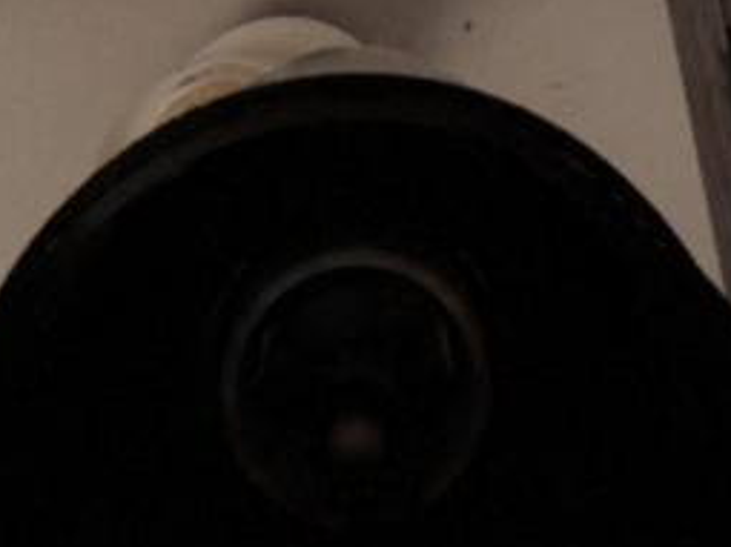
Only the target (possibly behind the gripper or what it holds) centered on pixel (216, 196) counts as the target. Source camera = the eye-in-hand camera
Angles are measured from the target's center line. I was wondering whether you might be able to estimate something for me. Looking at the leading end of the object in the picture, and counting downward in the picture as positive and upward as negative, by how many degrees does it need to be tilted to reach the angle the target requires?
+11.1°

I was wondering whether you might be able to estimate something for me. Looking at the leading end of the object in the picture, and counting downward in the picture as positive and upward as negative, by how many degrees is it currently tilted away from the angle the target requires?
-11.1°

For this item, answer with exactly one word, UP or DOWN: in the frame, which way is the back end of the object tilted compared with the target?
DOWN

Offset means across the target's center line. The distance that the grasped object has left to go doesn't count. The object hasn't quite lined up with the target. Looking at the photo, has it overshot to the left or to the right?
It has overshot to the right.

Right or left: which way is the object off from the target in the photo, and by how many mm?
Right, 21.9 mm

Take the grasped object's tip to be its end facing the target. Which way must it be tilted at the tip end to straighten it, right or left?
right

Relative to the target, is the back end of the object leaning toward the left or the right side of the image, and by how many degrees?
Toward the right side, 2.2 degrees

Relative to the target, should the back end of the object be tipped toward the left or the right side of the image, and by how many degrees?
Toward the left side, 2.2 degrees
